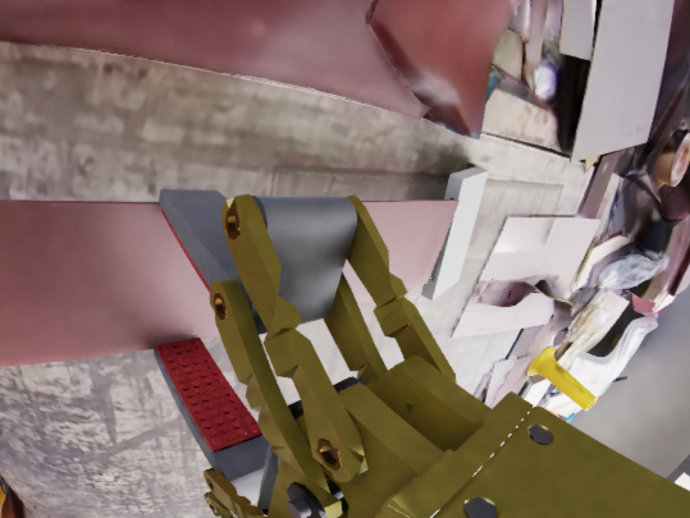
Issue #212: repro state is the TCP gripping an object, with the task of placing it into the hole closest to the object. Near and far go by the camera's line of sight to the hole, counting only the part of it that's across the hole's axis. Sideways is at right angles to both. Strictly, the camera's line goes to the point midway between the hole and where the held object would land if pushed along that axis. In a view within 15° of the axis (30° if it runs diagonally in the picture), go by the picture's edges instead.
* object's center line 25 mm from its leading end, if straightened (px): [424, 253]
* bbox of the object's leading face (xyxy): [425, 199, 460, 282]

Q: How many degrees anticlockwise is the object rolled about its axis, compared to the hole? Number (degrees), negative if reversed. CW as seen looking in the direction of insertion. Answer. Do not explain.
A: -4
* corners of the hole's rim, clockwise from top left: [450, 197], [454, 199], [433, 281], [430, 279]

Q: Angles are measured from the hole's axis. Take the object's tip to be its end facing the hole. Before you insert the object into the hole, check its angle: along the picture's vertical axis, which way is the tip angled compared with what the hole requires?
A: Down

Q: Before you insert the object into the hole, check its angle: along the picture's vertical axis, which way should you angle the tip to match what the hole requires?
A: Up
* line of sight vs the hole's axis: 35°
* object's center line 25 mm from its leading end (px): [422, 246]
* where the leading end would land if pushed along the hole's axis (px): [448, 239]

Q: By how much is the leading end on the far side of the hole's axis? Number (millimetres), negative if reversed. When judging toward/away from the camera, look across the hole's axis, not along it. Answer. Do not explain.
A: -5.8

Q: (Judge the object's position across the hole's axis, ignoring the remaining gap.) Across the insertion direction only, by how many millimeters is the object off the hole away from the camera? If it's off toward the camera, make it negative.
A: -5.8 mm
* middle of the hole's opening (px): [441, 241]
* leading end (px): [442, 242]
